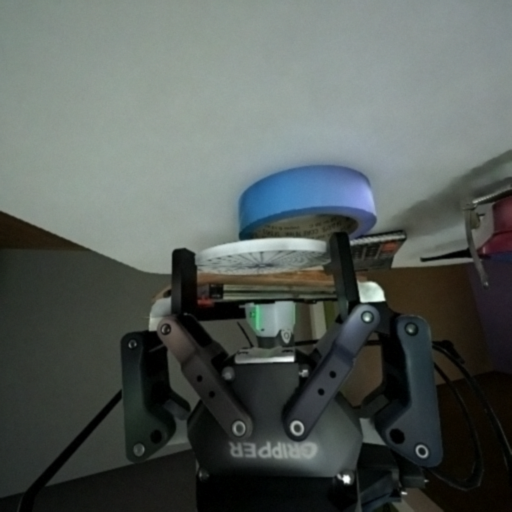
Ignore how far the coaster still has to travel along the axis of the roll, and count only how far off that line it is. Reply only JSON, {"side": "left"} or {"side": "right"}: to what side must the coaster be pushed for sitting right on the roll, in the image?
{"side": "right"}
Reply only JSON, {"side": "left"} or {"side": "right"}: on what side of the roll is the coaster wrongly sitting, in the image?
{"side": "left"}
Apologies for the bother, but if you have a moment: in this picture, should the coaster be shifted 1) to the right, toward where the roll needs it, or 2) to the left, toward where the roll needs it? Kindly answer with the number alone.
1
